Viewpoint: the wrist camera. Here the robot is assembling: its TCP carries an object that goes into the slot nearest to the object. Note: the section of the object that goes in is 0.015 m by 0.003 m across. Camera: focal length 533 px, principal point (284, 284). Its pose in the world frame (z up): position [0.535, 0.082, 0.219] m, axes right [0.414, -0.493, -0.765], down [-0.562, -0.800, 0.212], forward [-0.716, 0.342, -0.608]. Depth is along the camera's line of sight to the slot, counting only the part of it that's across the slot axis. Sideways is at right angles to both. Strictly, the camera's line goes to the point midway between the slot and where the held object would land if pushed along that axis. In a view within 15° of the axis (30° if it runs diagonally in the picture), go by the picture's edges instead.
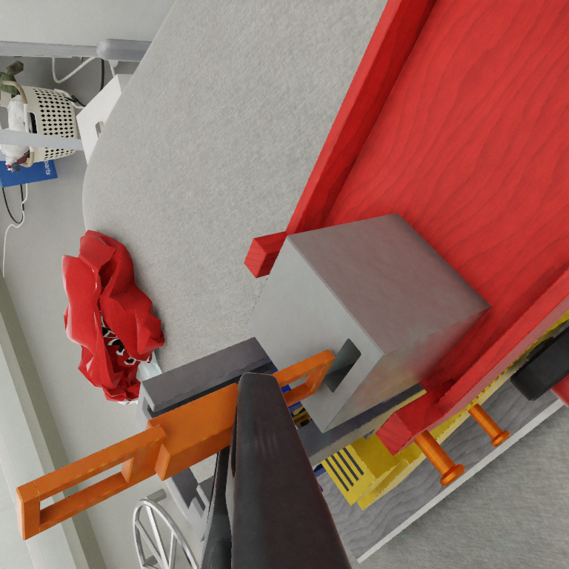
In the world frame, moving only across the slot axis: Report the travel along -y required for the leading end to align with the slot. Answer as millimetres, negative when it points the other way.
2
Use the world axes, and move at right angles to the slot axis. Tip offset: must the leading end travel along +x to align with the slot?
yes
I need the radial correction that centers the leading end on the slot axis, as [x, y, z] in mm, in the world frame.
[6.0, -2.0, 0.0]
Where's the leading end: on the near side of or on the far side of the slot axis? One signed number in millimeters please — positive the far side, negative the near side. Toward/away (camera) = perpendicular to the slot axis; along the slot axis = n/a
6
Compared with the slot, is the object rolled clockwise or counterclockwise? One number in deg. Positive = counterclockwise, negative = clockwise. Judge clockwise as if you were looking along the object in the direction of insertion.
4
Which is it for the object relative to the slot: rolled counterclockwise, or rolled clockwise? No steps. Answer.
counterclockwise
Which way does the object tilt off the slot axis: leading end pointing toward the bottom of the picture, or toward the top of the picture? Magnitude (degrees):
up, 2 degrees
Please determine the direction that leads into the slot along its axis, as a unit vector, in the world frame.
[0.00, 0.00, -1.00]
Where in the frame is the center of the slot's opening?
(340, 366)
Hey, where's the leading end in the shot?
(322, 371)
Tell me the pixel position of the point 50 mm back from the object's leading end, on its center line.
(142, 457)
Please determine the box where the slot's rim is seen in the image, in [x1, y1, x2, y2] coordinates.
[320, 337, 361, 393]
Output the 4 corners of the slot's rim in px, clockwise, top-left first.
(348, 337), (361, 353), (332, 393), (320, 377)
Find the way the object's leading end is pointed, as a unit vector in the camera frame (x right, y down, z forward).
[0.75, -0.24, 0.62]
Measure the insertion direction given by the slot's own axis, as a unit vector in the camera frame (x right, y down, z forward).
[0.77, -0.21, 0.61]
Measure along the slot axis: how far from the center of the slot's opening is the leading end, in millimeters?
1 mm
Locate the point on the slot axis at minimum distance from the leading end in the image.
(337, 367)
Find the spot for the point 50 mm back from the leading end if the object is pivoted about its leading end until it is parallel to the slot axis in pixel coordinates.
(139, 449)
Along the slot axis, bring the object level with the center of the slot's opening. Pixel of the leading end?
(324, 370)
